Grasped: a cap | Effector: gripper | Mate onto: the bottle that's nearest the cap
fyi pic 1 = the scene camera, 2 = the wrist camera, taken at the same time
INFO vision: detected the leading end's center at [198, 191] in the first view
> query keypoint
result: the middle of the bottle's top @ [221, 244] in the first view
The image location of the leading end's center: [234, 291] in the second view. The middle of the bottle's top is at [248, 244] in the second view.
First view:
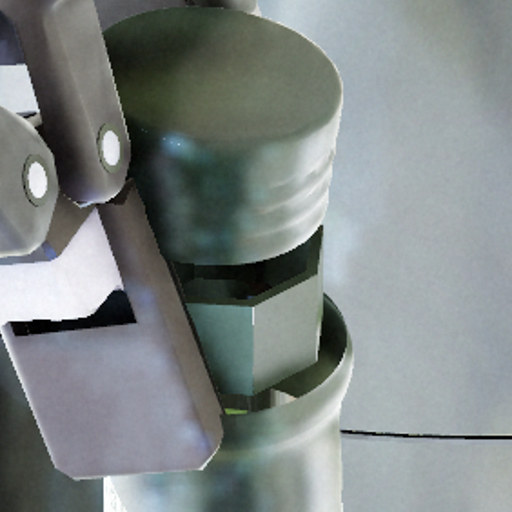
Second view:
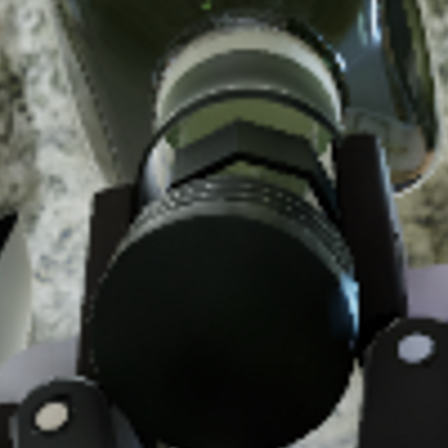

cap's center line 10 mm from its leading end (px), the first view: [207, 122]
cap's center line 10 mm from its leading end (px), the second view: [226, 321]
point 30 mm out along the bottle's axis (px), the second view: [248, 355]
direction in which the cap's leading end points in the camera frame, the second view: [0.09, -0.20, 0.98]
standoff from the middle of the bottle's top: 5.1 mm
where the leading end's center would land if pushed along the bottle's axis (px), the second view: [235, 274]
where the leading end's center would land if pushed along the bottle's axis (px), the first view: [199, 225]

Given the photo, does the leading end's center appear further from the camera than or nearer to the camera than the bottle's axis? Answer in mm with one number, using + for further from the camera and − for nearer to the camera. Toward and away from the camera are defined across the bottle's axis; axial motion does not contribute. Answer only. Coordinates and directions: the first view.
3.9

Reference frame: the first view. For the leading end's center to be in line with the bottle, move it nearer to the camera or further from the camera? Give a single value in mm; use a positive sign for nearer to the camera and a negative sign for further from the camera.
3.9

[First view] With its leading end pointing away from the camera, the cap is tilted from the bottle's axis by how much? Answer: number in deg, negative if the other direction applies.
-2

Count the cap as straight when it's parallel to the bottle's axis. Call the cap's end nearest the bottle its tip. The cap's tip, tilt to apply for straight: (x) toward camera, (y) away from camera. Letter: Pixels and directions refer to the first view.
y

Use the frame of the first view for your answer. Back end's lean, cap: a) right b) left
a

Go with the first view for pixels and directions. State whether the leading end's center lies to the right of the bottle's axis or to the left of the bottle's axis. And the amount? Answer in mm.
2.7 mm left

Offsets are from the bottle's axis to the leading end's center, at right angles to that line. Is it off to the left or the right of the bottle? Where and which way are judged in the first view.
left

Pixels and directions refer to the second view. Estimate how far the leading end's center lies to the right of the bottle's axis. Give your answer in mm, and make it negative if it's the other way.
-1.7

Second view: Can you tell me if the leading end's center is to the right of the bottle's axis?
no
